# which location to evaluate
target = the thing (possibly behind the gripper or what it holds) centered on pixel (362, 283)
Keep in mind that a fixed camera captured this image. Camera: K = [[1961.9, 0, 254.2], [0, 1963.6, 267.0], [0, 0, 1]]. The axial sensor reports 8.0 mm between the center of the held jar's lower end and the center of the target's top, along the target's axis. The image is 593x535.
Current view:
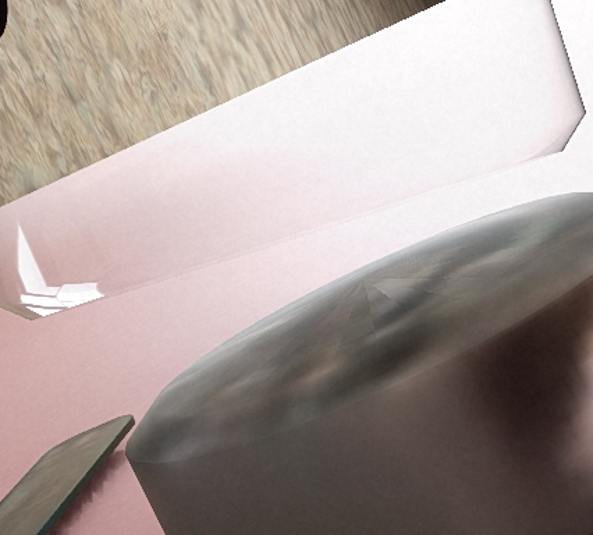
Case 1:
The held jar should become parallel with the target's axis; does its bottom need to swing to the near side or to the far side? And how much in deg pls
Far side, 6°
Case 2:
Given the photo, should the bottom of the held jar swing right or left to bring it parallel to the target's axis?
Right
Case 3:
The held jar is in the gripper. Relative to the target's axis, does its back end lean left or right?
Right
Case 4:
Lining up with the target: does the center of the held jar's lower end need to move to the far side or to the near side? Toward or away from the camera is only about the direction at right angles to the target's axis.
Near side
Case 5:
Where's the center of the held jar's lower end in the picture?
(296, 236)
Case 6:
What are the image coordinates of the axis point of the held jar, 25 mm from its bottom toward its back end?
(234, 41)
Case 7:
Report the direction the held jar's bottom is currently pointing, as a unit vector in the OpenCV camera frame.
[0.30, 0.95, 0.02]
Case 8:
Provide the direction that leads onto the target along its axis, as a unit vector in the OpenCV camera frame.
[0.43, 0.89, 0.12]
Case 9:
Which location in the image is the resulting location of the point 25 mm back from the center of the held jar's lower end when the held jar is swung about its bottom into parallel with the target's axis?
(207, 51)
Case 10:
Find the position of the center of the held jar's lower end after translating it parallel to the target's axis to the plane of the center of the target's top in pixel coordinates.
(324, 293)
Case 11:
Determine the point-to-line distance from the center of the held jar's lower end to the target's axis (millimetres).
7 mm
